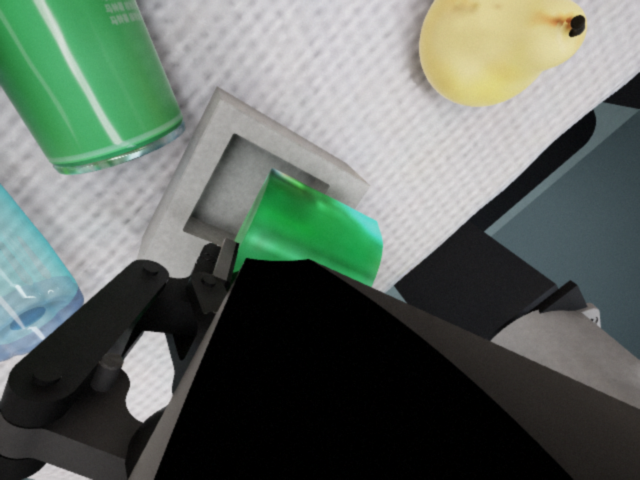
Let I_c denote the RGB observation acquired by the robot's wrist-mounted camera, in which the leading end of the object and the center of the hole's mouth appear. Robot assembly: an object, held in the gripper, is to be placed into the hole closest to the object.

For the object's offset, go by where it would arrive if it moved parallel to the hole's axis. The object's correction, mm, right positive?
-13.9 mm

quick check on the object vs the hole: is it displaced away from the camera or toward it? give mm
away from the camera, 14.4 mm

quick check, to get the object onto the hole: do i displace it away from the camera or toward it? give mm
toward the camera, 14.4 mm

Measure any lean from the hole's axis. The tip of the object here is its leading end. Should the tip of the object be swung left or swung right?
It should be swung left.

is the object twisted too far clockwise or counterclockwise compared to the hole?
counterclockwise

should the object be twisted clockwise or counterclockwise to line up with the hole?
clockwise

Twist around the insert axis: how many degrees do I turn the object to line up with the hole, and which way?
4°, clockwise
